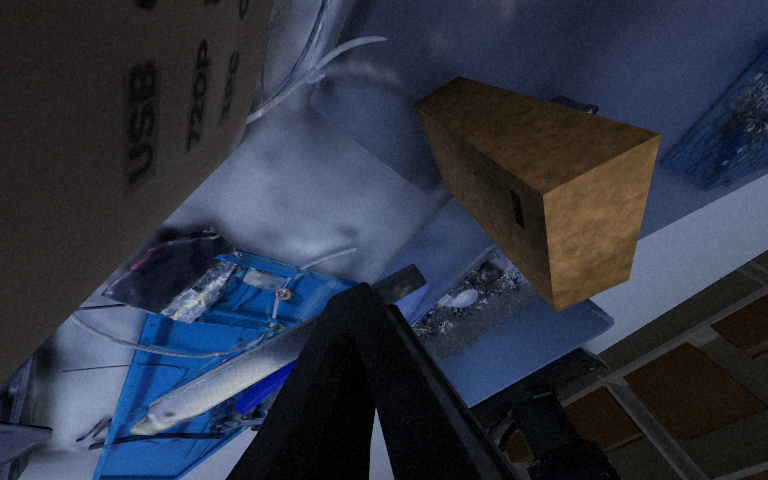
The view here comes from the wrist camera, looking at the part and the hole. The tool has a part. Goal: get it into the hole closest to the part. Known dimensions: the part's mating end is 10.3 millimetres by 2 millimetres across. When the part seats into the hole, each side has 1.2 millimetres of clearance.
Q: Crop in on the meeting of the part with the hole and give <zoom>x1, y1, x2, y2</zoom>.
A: <zoom>370, 120, 600, 350</zoom>
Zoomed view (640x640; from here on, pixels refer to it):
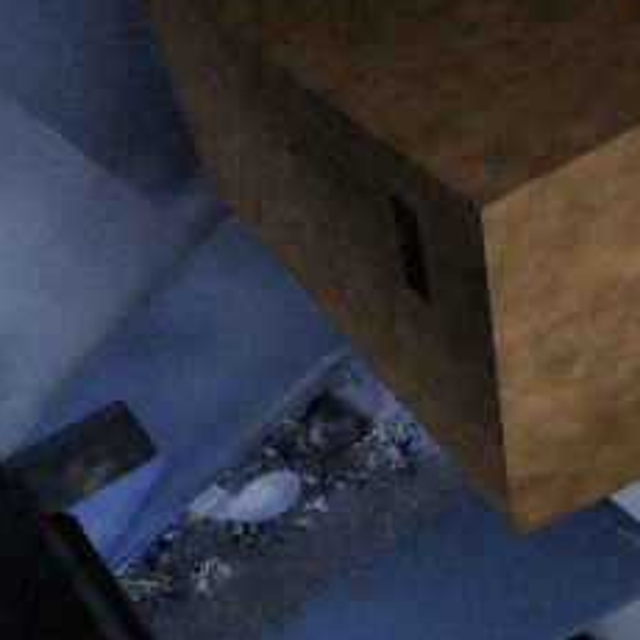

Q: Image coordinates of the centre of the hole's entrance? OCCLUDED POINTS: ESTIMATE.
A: (411, 252)

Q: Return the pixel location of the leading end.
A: (142, 426)

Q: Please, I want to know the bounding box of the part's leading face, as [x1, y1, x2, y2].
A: [121, 393, 162, 457]

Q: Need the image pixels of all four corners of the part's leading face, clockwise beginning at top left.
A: (121, 393), (156, 444), (162, 457), (127, 406)

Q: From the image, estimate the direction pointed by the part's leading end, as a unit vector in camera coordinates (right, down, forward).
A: [0.86, -0.50, -0.14]

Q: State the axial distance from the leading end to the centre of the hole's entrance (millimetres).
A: 30.6

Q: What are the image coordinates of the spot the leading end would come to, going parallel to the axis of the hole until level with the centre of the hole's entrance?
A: (415, 287)

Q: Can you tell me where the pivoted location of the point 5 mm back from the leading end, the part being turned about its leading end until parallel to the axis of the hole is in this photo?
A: (100, 447)

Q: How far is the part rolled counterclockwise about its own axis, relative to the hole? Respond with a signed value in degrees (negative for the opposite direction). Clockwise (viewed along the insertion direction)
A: 1

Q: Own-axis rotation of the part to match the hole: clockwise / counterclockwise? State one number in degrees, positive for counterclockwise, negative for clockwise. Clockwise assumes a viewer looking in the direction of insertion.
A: -1

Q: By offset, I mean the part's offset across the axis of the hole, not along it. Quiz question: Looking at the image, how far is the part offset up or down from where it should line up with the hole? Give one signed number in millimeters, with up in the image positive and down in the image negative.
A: -3.2 mm

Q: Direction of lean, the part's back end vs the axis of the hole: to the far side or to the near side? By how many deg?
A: 1° to the far side

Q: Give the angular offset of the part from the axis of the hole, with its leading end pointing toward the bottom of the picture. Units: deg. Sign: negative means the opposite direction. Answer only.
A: -2

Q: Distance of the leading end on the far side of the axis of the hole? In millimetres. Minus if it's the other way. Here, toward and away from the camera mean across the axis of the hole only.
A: 4.0
